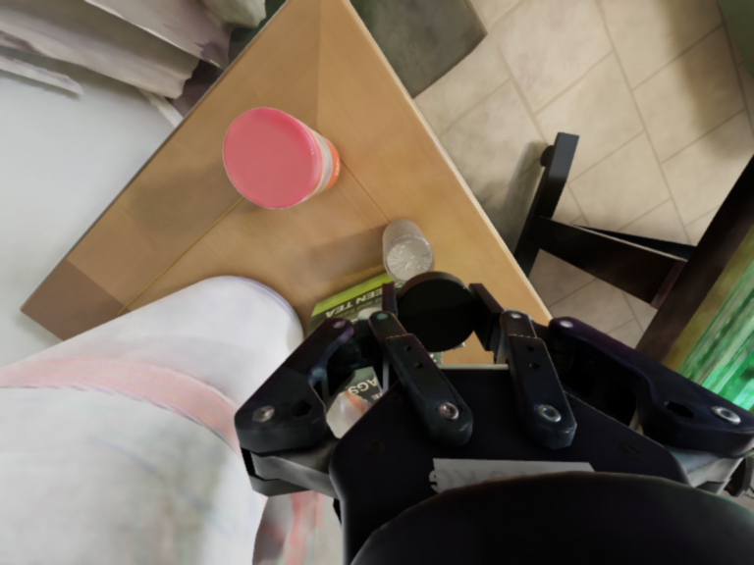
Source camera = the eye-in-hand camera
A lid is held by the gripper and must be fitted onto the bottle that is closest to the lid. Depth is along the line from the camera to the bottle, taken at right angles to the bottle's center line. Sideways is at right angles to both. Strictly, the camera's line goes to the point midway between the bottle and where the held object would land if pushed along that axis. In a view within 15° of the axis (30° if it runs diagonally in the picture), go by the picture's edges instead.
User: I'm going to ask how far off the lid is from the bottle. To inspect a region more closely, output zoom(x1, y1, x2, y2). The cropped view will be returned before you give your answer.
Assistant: zoom(330, 190, 500, 360)
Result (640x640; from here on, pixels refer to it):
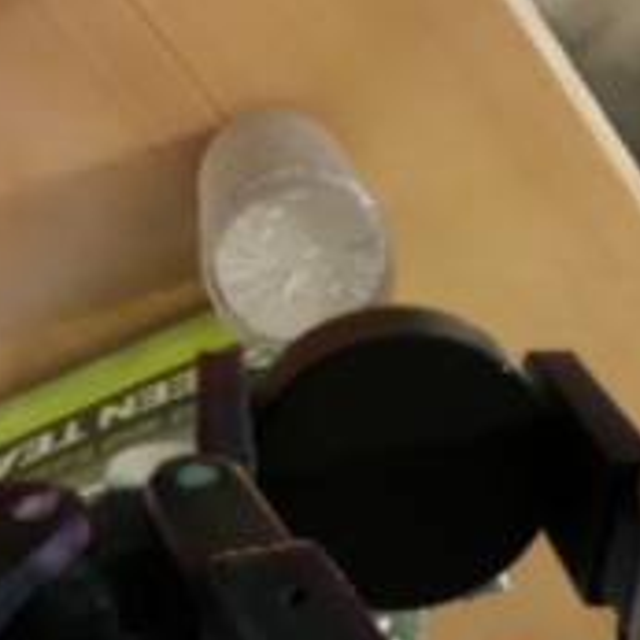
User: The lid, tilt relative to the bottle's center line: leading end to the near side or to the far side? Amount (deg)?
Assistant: 0°
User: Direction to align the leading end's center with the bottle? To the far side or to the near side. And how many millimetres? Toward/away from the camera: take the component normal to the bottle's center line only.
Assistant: 3 mm to the near side
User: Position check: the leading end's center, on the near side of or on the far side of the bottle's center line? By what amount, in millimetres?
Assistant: 3 mm to the far side
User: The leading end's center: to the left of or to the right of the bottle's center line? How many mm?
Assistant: 5 mm right
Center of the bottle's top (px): (298, 263)
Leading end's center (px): (386, 443)
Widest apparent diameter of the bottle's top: 166 px
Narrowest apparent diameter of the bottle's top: 155 px
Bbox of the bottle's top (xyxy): [215, 182, 381, 340]
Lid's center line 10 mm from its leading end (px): (397, 476)
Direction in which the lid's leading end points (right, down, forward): [0.01, -0.39, 0.92]
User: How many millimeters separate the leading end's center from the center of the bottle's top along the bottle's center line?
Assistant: Hard to tell from this far: about 81 to 106 mm. A closer look would help.
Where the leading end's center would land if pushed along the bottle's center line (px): (321, 269)
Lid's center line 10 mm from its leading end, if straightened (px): (398, 475)
